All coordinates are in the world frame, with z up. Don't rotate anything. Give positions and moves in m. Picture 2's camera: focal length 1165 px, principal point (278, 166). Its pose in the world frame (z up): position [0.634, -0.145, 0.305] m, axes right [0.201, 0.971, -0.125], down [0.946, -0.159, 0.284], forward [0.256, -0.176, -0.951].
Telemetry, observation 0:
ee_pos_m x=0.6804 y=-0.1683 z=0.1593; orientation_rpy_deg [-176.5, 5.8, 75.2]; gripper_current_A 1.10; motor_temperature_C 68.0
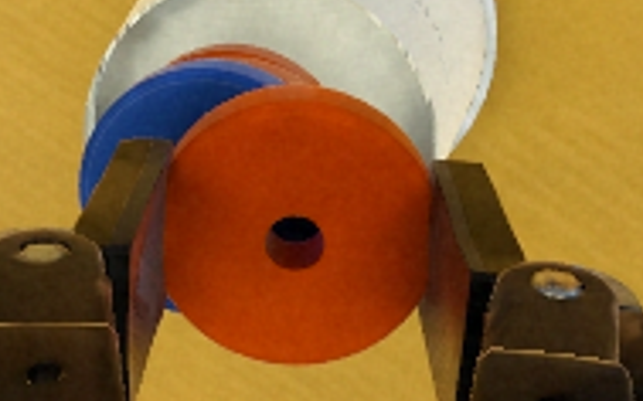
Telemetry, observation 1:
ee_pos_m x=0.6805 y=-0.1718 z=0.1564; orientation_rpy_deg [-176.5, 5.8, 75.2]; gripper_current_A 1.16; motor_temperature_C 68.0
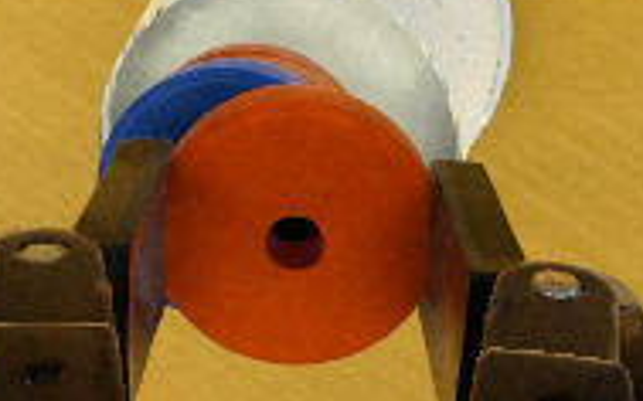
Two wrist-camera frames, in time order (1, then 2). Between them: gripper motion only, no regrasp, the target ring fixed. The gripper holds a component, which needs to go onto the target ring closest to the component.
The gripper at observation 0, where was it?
x=0.6804 y=-0.1683 z=0.1593
